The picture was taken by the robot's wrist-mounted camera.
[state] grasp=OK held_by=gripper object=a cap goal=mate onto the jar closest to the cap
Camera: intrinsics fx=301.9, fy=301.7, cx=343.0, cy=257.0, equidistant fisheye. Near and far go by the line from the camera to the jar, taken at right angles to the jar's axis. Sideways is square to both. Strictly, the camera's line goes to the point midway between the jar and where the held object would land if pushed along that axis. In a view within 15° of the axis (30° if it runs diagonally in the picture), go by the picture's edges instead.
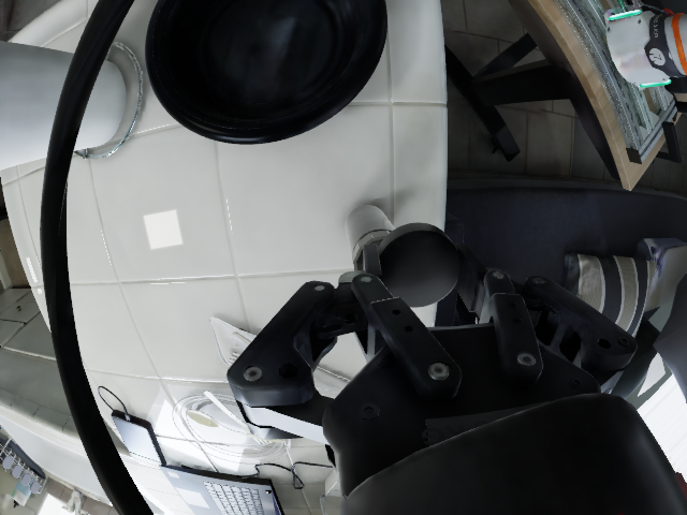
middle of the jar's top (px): [383, 264]
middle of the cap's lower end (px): [415, 261]
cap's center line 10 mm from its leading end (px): [418, 269]
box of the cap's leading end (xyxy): [374, 222, 454, 295]
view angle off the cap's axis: 29°
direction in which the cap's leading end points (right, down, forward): [0.04, -0.44, 0.90]
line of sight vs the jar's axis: 27°
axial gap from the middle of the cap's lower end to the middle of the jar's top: 28.5 mm
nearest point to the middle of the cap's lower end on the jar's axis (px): [392, 285]
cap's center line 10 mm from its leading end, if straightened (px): [420, 268]
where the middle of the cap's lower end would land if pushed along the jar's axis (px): [403, 243]
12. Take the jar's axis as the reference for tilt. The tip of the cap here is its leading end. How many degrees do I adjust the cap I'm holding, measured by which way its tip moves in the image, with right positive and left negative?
-7°
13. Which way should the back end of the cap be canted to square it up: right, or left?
It should be canted right.
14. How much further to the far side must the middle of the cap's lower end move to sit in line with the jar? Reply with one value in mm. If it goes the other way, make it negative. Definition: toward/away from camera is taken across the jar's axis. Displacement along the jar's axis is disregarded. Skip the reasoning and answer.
6.4
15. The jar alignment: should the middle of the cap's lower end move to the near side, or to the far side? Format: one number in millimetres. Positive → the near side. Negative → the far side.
-6.4
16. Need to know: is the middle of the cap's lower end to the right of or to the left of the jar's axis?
right
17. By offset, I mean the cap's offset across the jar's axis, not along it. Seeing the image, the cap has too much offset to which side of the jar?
The right
